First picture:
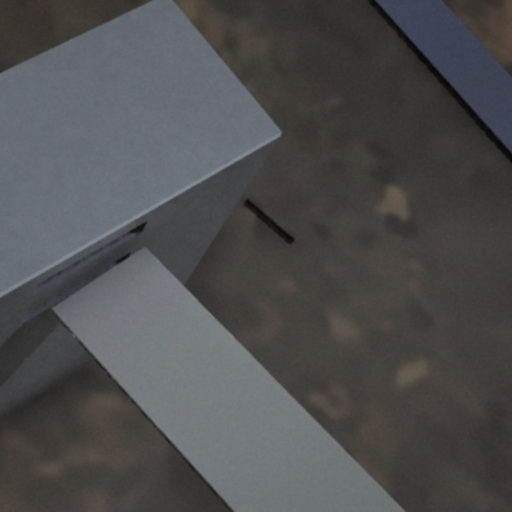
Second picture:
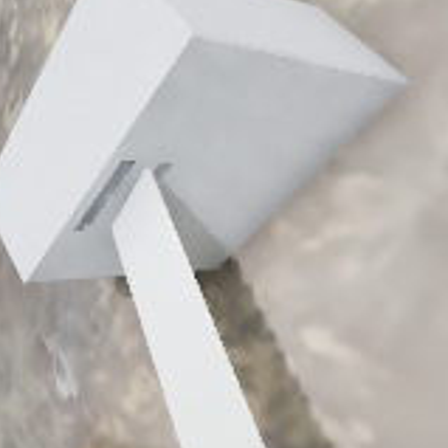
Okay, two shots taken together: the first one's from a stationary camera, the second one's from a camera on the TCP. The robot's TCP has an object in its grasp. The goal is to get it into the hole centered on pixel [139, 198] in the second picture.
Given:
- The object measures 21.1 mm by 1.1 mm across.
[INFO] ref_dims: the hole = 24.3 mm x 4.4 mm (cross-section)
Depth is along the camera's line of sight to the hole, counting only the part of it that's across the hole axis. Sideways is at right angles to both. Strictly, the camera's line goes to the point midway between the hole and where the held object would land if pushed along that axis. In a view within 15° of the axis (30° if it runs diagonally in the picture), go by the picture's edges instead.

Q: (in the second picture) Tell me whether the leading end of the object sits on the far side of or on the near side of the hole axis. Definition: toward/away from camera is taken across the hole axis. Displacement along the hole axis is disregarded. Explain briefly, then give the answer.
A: The second picture: leading end at (129, 199), hole at (139, 198)
The first picture: leading end at (98, 278), hole at (77, 287)
Let g be the gap along the axis, d the offset away from the second picture's camera, and s the offset to the right in the second picture
s ≈ -2.2 mm
In the second picture it looks -1.1 mm out along the axis: 0.86 g + 0.51 d = -1.1
In the first picture it looks 4.0 mm across the axis (right is positive): -0.86 d + 0.51 s = 4.0
Solving: g = 2.3 mm, d = -6.0 mm
Answer: Near side
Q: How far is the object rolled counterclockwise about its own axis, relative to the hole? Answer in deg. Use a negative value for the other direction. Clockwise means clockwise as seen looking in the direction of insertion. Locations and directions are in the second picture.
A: +8
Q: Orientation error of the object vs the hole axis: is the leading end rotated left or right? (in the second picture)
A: Right
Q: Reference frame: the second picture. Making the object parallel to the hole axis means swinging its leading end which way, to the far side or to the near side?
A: Near side
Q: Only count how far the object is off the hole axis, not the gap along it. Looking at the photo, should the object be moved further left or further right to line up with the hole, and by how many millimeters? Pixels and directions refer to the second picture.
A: Further right, 2.2 mm
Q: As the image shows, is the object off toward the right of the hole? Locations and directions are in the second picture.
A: No
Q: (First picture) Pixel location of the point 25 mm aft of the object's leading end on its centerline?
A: (188, 373)
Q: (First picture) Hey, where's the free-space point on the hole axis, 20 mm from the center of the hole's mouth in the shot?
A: (142, 374)
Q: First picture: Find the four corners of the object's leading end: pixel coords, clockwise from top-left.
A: (51, 308), (143, 246), (143, 249), (52, 311)
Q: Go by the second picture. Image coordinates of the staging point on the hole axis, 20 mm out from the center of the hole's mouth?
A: (180, 257)
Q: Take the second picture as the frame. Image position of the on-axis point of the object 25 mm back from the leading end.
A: (158, 277)
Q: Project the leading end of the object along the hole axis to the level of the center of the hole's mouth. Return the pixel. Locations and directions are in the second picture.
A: (125, 193)
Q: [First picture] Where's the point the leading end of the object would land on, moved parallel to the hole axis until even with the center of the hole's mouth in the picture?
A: (91, 268)
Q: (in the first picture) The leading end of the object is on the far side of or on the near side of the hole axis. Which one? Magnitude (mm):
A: Near side, 4.9 mm
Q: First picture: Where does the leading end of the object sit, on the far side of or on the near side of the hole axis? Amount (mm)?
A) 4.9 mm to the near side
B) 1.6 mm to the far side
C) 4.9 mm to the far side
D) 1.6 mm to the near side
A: A
